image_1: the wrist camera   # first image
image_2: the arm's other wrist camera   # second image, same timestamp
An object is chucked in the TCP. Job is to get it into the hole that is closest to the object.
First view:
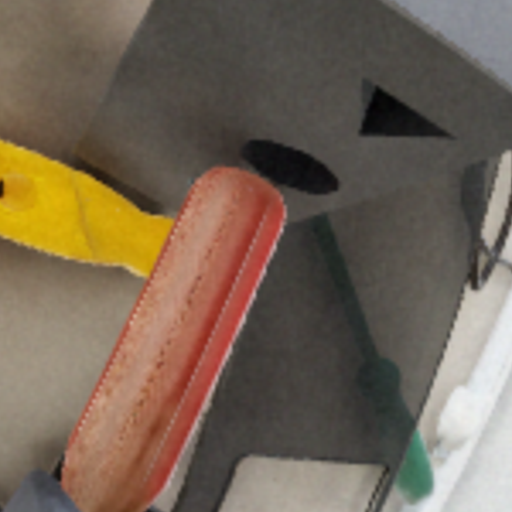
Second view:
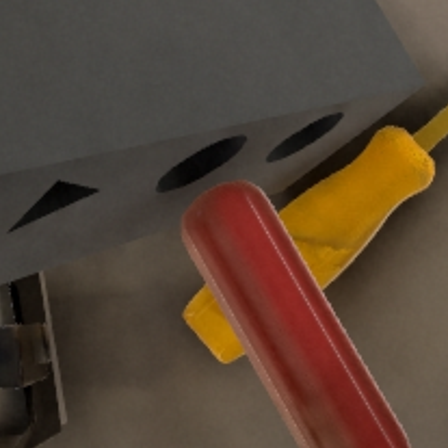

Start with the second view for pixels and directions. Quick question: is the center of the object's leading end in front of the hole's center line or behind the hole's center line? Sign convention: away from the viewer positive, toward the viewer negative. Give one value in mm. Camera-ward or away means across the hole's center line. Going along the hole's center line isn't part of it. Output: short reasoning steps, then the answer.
The second view: leading end at [209, 191], hole at [201, 164]
The first view: leading end at [250, 177], hole at [289, 168]
Let g be the gap along the axis, d the offset away from the second view's camera, and s the offset to the right in the second view
s ≈ -1.2 mm
In the second view it looks 5.0 mm out along the axis: 0.97 g + 0.23 d = 5.0
In the first view it looks -5.9 mm across the axis (right is positive): -0.84 d + 0.54 s = -5.9
Solving: g = 3.7 mm, d = 6.3 mm
=> 6.3
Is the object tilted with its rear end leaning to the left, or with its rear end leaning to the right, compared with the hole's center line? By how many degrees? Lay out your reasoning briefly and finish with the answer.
Leading end at [209, 191]
30 mm back along its center line: [289, 330]
If it were straight, that would be at [288, 331]
The difference has a component of 1.1 px to the right
At about 5.44 px/mm, that's 1.1 / 5.44 = 0.2 mm
Its rear end leans asin(0.2 / 30) = 0° that way
=> 0°
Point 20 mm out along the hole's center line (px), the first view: [245, 266]
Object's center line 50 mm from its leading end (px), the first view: [134, 429]
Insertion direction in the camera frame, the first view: [0.42, -0.83, 0.37]
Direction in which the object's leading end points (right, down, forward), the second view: [-0.50, -0.86, 0.10]
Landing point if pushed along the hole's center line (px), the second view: [199, 174]
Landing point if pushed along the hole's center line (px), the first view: [258, 160]
